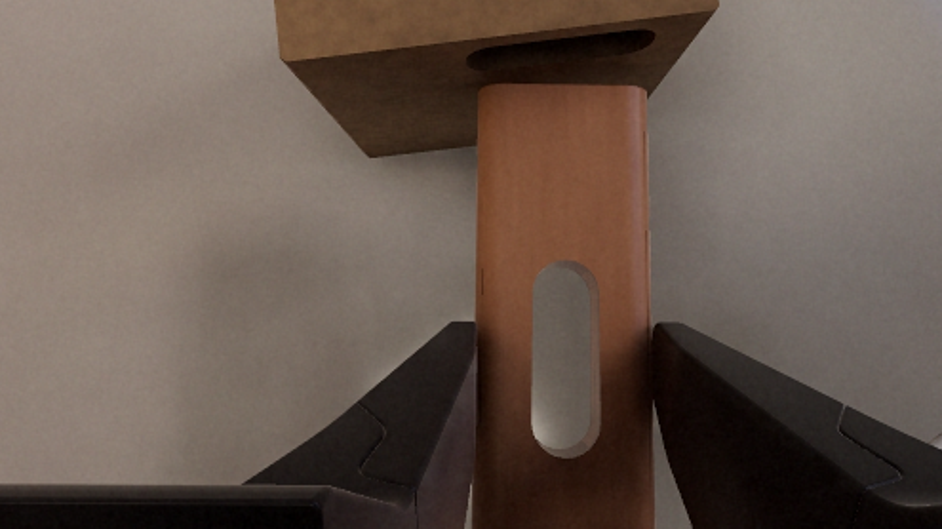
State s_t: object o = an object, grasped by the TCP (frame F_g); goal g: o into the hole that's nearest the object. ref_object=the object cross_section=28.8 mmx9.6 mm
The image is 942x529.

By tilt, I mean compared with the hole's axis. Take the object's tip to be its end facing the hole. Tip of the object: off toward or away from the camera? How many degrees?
Away, 5°
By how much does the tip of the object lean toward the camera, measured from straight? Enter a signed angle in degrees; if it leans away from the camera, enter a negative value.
-5°
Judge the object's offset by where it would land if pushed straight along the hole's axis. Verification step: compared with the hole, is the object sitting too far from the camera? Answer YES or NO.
YES
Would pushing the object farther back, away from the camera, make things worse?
Yes
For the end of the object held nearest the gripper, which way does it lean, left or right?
left
